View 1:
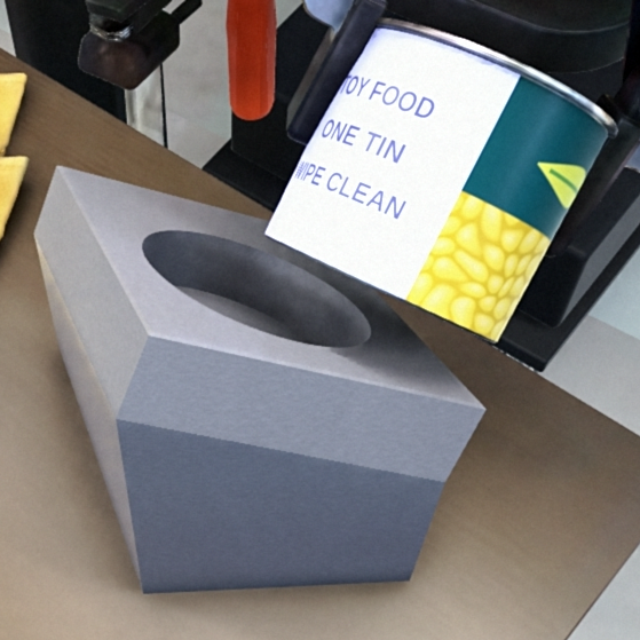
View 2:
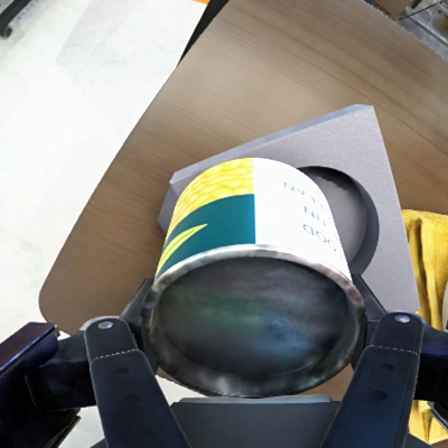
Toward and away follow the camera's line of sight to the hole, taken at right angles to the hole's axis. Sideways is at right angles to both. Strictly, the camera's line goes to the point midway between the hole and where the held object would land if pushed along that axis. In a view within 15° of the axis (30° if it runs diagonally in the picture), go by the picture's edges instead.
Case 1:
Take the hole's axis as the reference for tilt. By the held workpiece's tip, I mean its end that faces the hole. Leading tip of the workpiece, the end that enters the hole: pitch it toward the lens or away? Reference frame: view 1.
Away

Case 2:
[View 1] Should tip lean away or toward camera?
away

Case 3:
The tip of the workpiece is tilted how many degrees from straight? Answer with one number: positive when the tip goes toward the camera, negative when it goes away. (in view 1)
+15°

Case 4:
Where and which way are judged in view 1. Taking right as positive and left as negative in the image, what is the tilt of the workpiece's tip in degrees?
-2°

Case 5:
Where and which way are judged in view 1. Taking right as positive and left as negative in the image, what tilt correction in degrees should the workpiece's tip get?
2°

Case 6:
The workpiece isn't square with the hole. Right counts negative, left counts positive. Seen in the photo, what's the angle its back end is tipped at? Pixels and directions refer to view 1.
-2°

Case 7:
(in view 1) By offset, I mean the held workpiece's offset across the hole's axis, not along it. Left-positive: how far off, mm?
-28 mm

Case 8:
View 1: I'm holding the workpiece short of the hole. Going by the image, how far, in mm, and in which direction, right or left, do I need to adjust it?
28 mm, left

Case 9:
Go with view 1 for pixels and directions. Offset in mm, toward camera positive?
3 mm

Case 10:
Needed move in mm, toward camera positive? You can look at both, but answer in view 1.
-3 mm

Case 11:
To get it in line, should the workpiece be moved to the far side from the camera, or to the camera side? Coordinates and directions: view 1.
To the far side from the camera, 3 mm.
